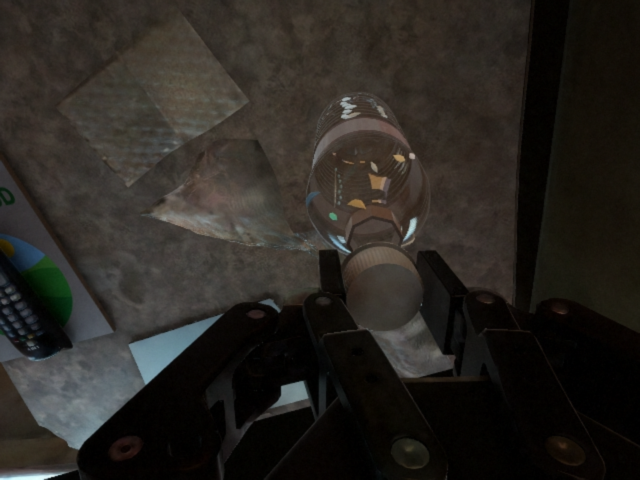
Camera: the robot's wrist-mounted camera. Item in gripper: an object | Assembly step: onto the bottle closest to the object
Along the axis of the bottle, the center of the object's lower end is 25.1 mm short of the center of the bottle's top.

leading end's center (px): x=377, y=278
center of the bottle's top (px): x=374, y=241
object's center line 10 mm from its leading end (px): x=382, y=290
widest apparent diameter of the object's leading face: 81 px
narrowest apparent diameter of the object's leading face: 71 px
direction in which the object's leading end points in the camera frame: [-0.04, -0.36, 0.93]
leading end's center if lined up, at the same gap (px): x=379, y=272
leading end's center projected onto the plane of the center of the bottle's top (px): x=372, y=247
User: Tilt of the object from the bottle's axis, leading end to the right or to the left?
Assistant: left
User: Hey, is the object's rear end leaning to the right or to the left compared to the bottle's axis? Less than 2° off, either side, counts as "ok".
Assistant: right
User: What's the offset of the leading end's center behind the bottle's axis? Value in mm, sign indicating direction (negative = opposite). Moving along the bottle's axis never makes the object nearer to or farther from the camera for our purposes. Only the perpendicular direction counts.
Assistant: 2.5
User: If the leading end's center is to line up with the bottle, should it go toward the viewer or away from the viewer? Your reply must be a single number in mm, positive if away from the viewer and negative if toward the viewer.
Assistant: -2.5
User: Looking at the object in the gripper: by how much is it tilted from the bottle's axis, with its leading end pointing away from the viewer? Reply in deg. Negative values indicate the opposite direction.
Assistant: 6
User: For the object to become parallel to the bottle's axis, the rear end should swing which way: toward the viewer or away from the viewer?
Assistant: away
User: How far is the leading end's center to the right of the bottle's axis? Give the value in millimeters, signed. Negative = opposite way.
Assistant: -1.2
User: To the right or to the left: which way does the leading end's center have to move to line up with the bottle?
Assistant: right
